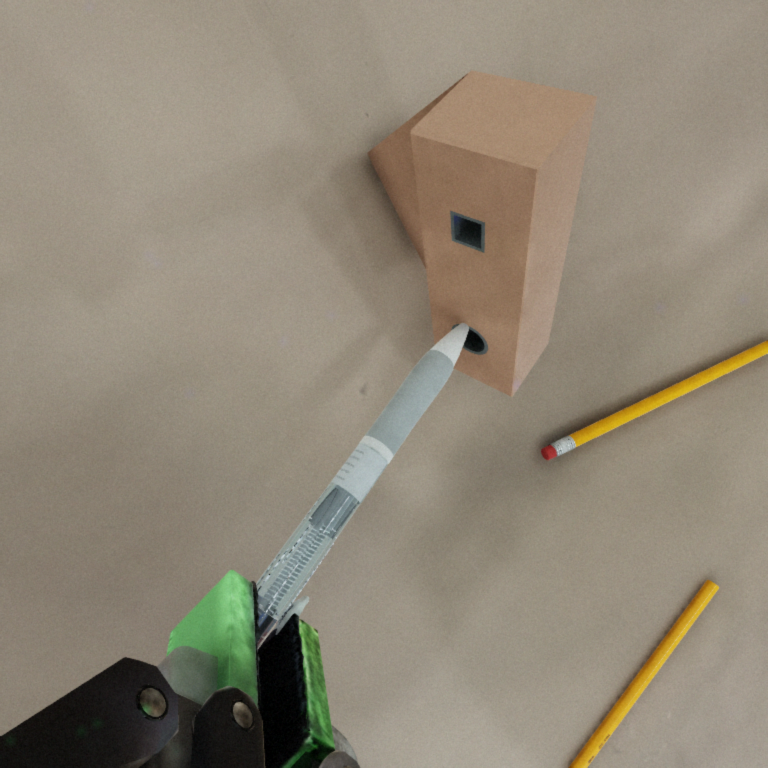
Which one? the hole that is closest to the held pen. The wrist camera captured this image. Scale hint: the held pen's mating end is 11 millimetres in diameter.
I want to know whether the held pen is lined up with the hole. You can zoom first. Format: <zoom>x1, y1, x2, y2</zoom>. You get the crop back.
<zoom>370, 280, 510, 420</zoom>
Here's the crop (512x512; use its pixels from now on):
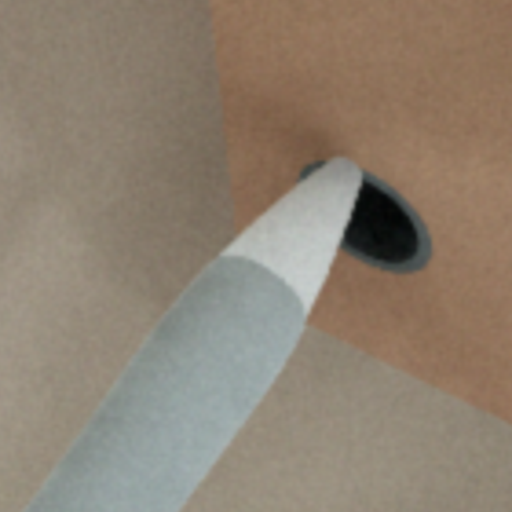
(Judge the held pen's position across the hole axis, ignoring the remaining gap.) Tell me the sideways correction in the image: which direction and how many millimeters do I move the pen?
Right, 4 mm
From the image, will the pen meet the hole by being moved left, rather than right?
No
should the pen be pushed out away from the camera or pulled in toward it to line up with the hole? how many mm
pushed out away from the camera, 6 mm
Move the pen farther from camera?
Yes
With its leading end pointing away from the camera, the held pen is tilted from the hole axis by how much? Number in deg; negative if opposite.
1
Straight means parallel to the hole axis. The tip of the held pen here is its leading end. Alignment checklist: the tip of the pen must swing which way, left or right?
right
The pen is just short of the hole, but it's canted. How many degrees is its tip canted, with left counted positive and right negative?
+2°
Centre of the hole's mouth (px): (363, 217)
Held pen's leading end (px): (347, 168)
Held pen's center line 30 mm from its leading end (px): (170, 416)
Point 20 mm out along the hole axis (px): (247, 373)
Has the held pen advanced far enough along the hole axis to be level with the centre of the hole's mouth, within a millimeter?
Yes
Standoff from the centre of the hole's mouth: 0 mm
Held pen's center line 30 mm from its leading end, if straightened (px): (161, 412)
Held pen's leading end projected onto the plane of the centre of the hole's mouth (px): (348, 166)
